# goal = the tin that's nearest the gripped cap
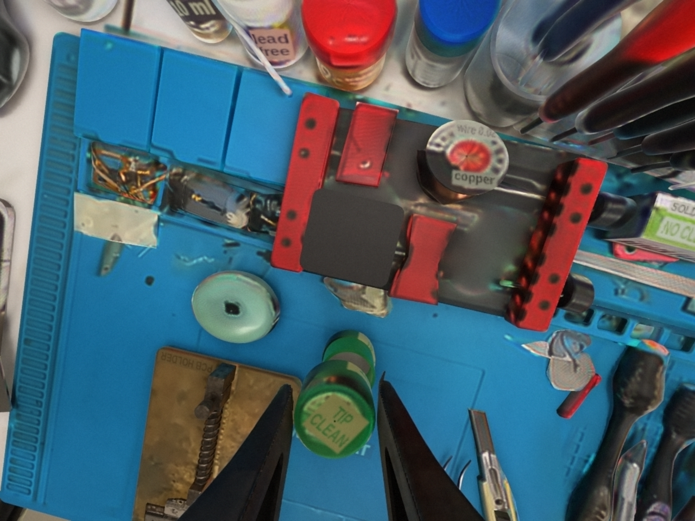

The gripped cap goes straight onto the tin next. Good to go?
Not yet. Tilt the gripped cap's back end 3 deg left and 6 deg farther from the camera, pivoting on its leading end. Shift the gripped cap 4.2 mm right and 1.0 mm closer to the camera. Then slide it straight on.
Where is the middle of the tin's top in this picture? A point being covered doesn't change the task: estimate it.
[347, 375]
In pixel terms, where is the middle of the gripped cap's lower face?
[336, 394]
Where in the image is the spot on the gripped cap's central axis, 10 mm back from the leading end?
[335, 409]
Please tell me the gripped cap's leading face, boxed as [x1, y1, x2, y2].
[300, 359, 371, 429]
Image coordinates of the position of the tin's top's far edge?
[344, 401]
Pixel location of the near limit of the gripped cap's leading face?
[339, 359]
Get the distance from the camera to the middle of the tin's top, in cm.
13.0 cm
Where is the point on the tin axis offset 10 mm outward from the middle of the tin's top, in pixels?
[346, 388]
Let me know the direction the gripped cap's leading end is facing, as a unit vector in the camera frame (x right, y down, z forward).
[-0.02, -0.01, 1.00]
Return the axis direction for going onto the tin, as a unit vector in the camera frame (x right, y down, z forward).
[0.04, -0.11, 0.99]
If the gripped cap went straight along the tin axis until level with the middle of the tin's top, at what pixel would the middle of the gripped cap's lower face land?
[338, 376]
